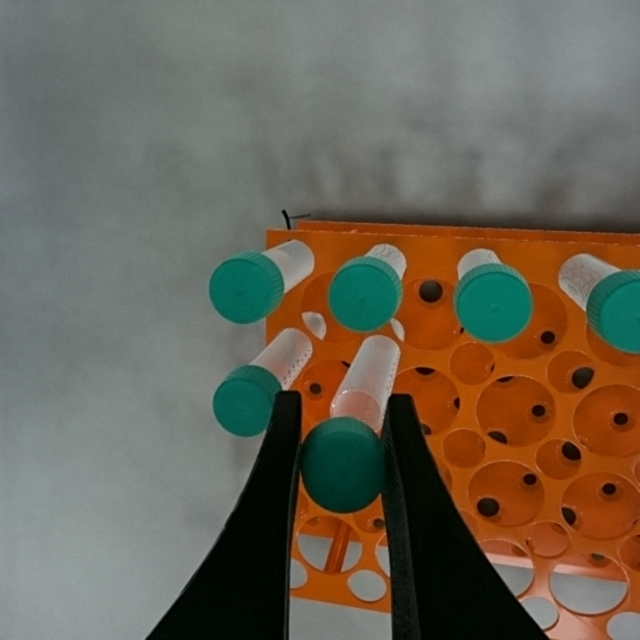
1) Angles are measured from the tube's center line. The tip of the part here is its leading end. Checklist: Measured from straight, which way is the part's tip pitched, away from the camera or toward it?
The tip is pitched 12.6° away from the camera.
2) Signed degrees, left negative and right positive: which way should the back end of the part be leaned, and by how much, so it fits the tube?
-7.9°
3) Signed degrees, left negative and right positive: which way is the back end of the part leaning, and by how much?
+7.9°
